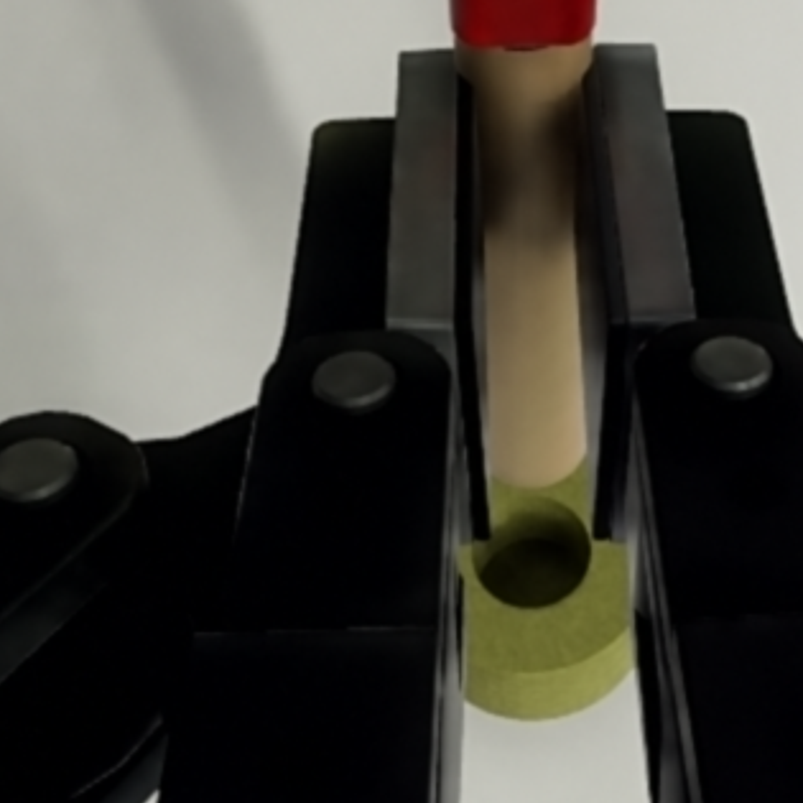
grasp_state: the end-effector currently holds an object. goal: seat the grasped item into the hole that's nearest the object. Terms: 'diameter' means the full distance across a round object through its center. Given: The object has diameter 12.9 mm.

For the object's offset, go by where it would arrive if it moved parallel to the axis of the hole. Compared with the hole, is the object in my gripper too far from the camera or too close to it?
It's too close to the camera.

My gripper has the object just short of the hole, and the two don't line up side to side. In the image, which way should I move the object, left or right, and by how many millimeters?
Left, 0.7 mm

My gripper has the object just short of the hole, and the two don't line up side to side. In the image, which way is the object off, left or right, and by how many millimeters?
Right, 0.7 mm

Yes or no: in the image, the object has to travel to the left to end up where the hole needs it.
Yes
